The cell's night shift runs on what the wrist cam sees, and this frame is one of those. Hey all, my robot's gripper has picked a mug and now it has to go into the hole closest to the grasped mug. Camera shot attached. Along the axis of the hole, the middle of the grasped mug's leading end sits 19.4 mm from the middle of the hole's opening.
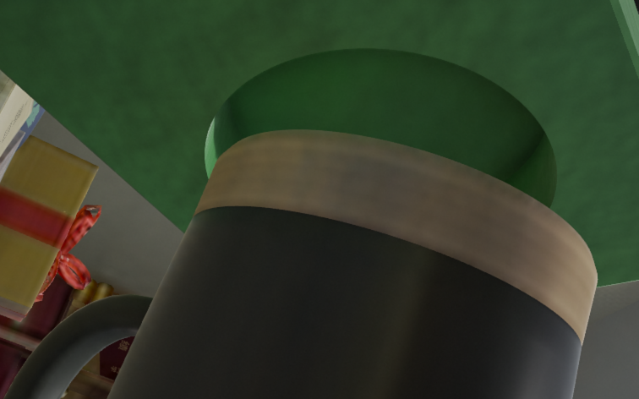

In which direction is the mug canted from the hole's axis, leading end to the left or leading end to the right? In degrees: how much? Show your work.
Leading end at (398, 221)
30 mm back along its center line: (352, 363)
If it were straight, that would be at (384, 354)
The difference has a component of 30.9 px to the left
At about 5.48 px/mm, that's 30.9 / 5.48 = 5.6 mm
Its tail end leans asin(5.6 / 30) = 11° that way, so its leading end points to the right
So: 11° right

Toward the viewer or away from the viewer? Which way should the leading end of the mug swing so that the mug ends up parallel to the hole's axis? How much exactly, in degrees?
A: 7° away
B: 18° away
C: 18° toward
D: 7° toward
B

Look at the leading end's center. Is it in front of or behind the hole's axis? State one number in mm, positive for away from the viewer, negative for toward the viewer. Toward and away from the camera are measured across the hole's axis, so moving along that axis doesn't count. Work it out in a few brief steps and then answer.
Leading end at (398, 221), hole at (373, 186)
Gap along the axis ≈ 19.4 mm
Pushed straight in, it lands at (405, 152)
Its miss has a component of 36.5 px toward the viewer
Scale that way ≈ 2.95 px/mm
Offset = 36.5 / 2.95 = 12.4 mm
So: -12.4
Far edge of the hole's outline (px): (364, 281)
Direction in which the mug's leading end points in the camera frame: [0.33, -0.89, 0.33]
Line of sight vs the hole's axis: 49°
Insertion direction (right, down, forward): [0.16, -0.77, 0.62]
